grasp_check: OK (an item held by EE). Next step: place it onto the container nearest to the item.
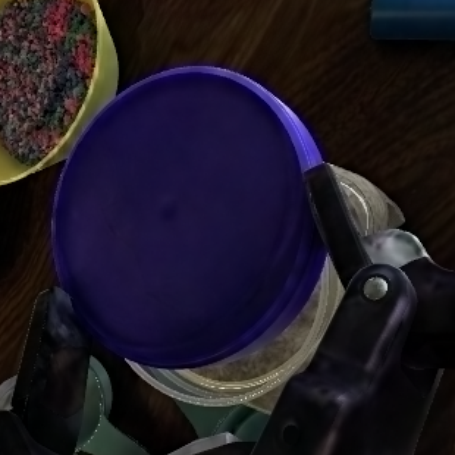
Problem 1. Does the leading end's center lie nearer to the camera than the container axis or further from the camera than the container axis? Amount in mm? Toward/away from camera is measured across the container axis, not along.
1.1 mm nearer
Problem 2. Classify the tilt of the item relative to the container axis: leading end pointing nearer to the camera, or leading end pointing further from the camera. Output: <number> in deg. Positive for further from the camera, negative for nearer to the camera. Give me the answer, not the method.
-2
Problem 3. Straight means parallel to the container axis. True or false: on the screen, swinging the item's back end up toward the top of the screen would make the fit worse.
True
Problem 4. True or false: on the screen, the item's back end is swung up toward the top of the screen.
True
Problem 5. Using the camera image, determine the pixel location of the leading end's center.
(189, 214)
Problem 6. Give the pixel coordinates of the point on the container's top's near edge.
(331, 275)
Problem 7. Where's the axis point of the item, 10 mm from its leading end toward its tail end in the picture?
(174, 209)
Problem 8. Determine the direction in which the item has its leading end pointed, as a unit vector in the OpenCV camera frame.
[0.49, 0.24, 0.84]
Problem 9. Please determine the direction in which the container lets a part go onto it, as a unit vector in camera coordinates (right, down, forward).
[0.46, 0.15, 0.88]
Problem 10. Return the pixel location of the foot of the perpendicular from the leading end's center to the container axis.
(185, 269)
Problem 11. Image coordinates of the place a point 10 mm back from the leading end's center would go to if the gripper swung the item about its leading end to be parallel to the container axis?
(175, 212)
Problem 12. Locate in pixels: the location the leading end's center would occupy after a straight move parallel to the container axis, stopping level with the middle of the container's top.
(202, 215)
